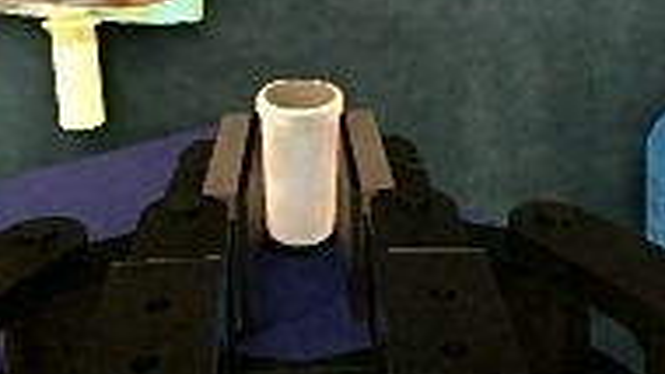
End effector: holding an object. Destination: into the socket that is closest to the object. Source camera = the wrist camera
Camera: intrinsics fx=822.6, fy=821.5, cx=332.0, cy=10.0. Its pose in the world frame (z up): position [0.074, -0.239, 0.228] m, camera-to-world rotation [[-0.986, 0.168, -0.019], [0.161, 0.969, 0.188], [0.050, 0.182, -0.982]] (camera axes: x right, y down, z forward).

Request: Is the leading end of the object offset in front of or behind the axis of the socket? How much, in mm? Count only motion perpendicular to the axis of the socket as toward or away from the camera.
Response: In front, 5.4 mm
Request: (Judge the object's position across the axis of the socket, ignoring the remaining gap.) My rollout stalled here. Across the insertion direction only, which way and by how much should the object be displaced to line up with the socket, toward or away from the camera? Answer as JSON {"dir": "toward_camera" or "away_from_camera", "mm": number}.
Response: {"dir": "away_from_camera", "mm": 5.4}
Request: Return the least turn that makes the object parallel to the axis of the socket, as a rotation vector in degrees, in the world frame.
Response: [8, -1, 1]
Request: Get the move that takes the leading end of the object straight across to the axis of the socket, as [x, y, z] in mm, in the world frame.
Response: [0.5, -0.1, -5.4]
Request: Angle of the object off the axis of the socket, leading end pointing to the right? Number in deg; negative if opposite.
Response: -0.9
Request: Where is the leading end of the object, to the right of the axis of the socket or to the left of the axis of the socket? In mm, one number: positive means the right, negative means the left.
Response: 0.5
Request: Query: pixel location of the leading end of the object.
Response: (300, 227)
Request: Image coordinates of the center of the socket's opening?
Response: (298, 238)
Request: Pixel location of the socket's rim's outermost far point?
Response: (298, 221)
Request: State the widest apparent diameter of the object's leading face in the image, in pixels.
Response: 67 px
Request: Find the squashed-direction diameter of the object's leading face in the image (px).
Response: 38 px
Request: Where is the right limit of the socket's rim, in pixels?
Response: (337, 236)
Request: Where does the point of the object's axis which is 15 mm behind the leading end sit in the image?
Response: (300, 157)
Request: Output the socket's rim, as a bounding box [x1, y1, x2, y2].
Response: [259, 221, 337, 256]
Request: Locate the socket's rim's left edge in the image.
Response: (259, 239)
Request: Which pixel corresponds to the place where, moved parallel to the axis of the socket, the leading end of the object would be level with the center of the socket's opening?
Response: (301, 251)
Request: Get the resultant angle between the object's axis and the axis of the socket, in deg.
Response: 8.4°
